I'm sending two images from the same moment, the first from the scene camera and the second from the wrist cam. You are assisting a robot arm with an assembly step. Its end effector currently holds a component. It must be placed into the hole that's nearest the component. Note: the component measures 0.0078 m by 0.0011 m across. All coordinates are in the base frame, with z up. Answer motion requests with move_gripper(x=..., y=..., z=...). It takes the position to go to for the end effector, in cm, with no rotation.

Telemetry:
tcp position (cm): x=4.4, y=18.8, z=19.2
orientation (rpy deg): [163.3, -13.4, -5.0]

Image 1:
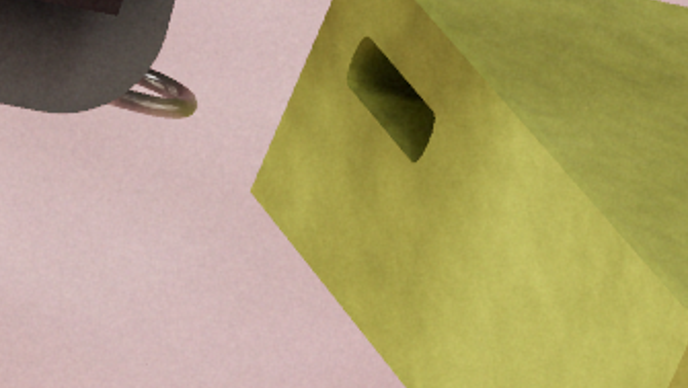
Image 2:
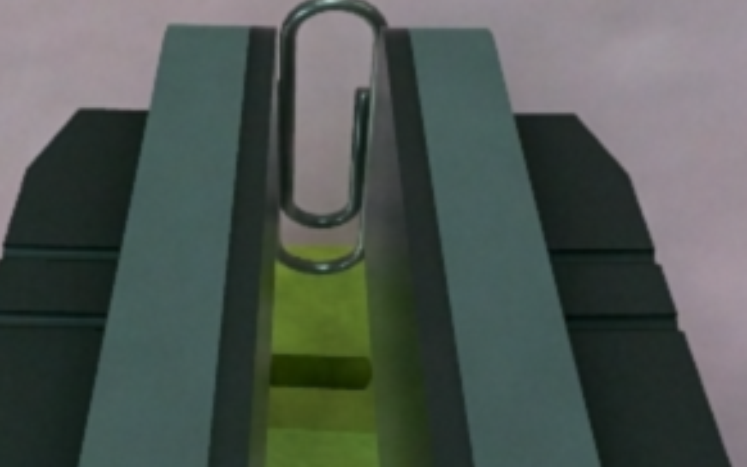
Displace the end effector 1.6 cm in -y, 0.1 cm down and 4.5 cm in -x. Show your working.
Now at x=4.4, y=18.8, z=19.2
Move by x=-4.5, y=-1.6, z=-0.1
x: 4.4 - 4.5 = -0.1
y: 18.8 - 1.6 = 17.2
z: 19.2 - 0.1 = 19.1
Final answer: move_gripper(x=-0.1, y=17.2, z=19.1)

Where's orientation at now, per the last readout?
[163.3, -13.4, -5.0]
